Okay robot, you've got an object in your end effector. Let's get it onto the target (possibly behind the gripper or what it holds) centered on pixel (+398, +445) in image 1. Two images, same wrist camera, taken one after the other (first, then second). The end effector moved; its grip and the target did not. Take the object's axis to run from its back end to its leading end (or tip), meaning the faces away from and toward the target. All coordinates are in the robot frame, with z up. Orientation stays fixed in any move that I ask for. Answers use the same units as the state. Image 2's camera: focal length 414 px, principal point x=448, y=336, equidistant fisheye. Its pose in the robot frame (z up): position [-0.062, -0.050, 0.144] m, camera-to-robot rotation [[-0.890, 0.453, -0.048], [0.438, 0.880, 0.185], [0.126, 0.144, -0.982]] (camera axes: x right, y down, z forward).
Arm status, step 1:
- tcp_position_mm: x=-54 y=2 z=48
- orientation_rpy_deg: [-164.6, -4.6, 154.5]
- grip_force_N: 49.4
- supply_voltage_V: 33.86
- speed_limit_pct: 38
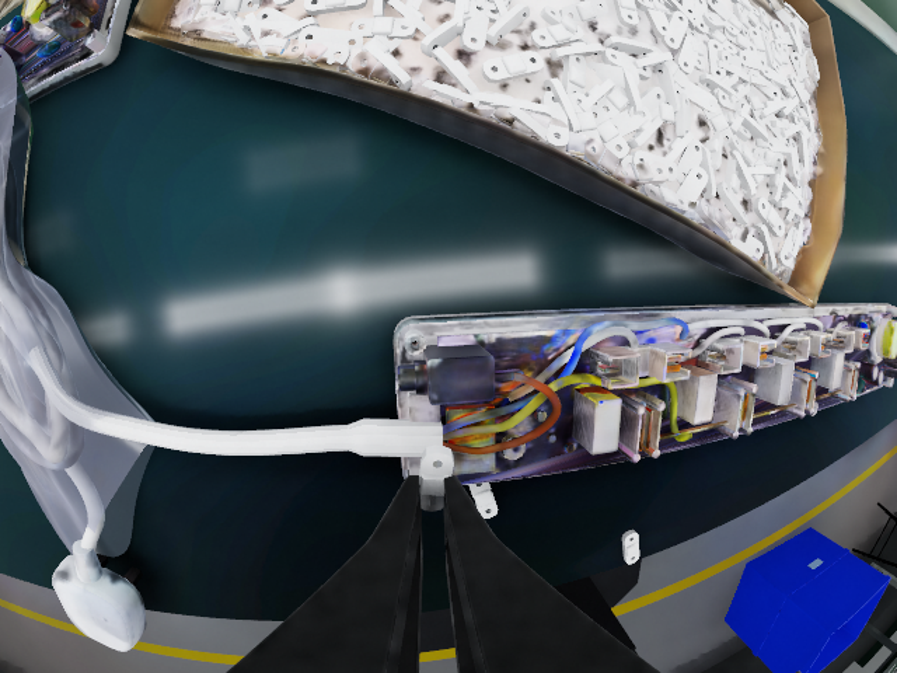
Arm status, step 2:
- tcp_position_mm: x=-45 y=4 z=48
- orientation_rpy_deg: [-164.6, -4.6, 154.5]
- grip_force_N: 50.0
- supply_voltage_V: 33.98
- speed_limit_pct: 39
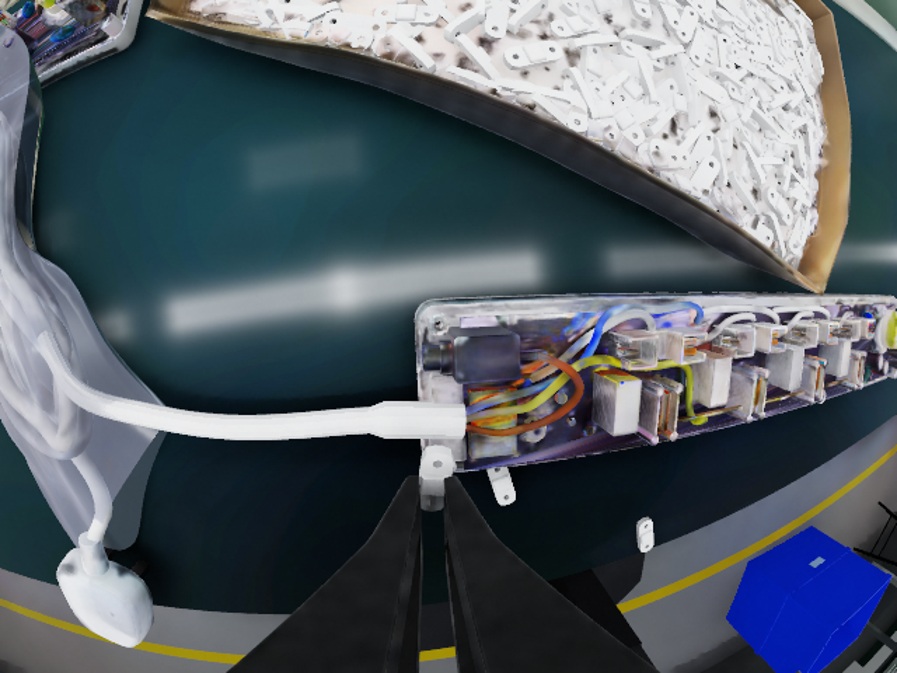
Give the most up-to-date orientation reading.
[-164.6, -4.6, 154.5]
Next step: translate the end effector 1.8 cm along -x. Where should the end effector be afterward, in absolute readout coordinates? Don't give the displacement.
x=-63 y=4 z=48
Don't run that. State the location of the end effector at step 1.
x=-54 y=2 z=48
